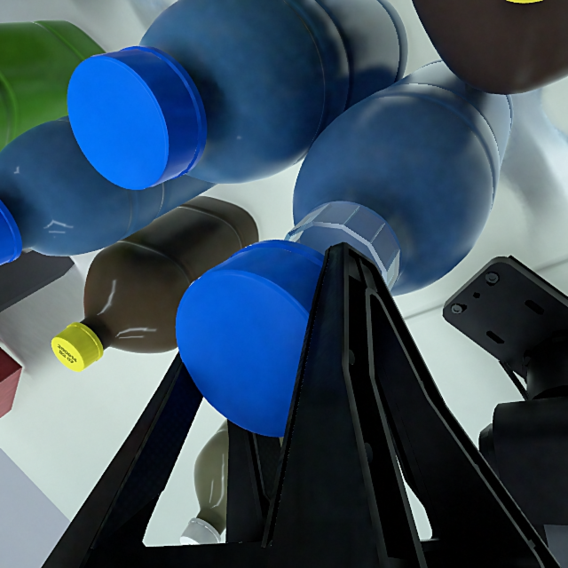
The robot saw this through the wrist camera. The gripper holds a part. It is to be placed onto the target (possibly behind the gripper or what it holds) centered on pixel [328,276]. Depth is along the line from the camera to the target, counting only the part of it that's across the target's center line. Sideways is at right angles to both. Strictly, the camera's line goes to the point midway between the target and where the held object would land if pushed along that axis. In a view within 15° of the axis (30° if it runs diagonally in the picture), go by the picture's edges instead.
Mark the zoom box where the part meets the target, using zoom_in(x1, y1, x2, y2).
zoom_in(100, 160, 450, 510)
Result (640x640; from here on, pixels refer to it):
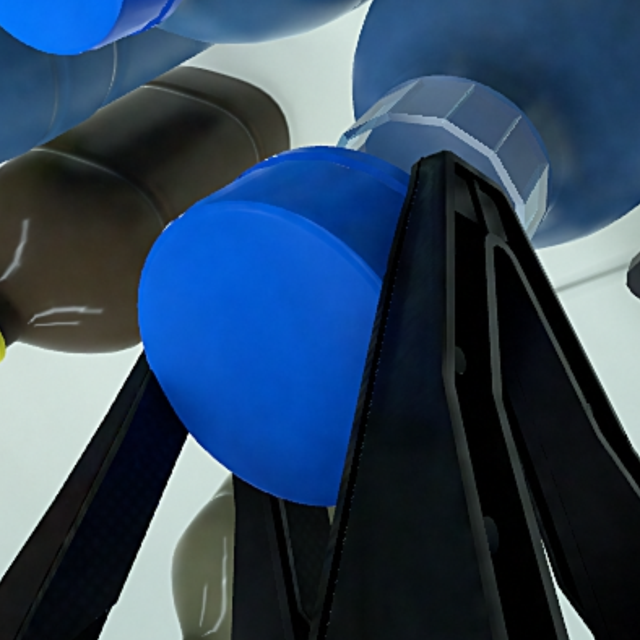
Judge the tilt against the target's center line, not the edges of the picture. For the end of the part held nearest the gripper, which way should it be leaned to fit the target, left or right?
right
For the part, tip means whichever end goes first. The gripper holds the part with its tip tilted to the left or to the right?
The tip is tilted to the right.
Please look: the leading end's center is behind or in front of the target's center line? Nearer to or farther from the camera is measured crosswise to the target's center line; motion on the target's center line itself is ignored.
In front
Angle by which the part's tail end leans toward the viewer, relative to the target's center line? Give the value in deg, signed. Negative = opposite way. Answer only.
6
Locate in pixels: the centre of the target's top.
[418, 213]
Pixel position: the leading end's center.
[342, 298]
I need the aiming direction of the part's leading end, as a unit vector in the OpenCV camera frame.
[0.48, -0.34, 0.81]
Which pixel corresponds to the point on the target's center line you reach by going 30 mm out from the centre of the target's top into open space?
[340, 314]
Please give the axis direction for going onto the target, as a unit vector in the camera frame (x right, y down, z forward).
[0.44, -0.48, 0.76]
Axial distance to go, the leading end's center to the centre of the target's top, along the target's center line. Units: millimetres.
29.7 mm
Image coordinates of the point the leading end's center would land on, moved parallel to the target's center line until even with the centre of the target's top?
[419, 199]
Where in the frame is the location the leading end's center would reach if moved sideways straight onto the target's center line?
[341, 313]
